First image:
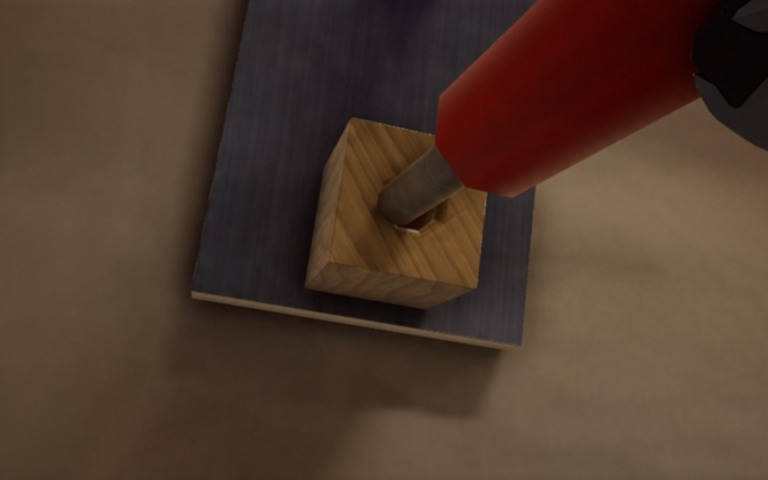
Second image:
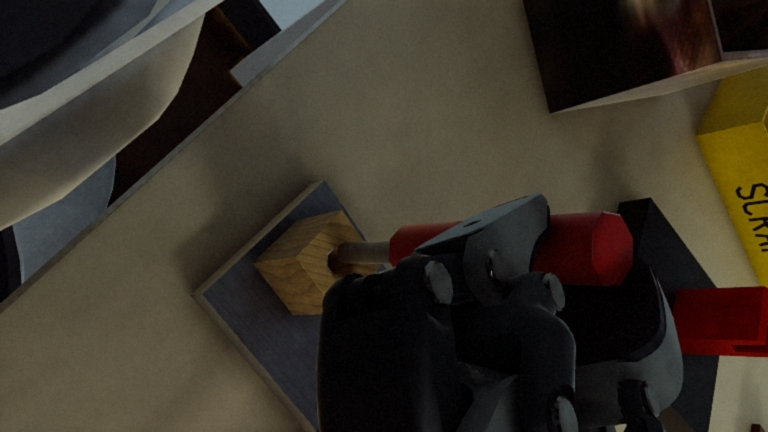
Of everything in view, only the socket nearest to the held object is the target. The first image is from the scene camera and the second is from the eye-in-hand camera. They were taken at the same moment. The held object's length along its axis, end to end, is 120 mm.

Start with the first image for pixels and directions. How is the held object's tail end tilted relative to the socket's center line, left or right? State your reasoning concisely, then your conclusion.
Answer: Leading end at (397, 204)
50 mm back along its center line: (524, 111)
If it were straight, that would be at (491, 110)
The difference has a component of 33.9 px right
At about 7.02 px/mm, that's 33.9 / 7.02 = 4.8 mm
Its tail end leans asin(4.8 / 50) = 6° that way, so its leading end points left
So: right
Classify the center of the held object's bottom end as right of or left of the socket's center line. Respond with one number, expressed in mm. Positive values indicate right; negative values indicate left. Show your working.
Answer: Leading end at (397, 204), socket at (413, 202)
Gap along the axis ≈ 1.0 mm
Pushed straight in, it lands at (395, 205)
Its miss has a component of 18.2 px left
Scale that way ≈ 4.9 px/mm
Offset = 18.2 / 4.9 = 3.7 mm
So: -3.7
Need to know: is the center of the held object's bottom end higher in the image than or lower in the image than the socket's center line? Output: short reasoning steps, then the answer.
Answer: Leading end at (397, 204), socket at (413, 202)
Gap along the axis ≈ 1.0 mm
Pushed straight in, it lands at (395, 205)
Its miss has a component of 4.7 px down in the image
Scale that way ≈ 4.9 px/mm
Offset = 4.7 / 4.9 = 1.0 mm
So: lower
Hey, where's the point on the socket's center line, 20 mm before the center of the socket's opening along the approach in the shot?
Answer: (445, 173)
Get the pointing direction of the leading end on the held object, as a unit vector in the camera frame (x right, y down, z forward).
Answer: [-0.33, 0.21, 0.92]
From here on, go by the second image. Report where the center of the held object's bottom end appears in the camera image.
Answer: (345, 252)
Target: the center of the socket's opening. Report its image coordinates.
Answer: (340, 261)
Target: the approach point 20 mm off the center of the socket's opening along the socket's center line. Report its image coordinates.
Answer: (371, 257)
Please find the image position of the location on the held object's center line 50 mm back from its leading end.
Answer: (426, 251)
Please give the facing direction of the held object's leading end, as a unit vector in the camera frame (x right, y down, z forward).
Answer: [-0.60, 0.06, 0.80]
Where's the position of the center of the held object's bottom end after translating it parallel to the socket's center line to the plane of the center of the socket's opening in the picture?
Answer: (343, 252)
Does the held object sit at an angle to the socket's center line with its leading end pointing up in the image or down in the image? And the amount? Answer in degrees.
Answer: up, 4°
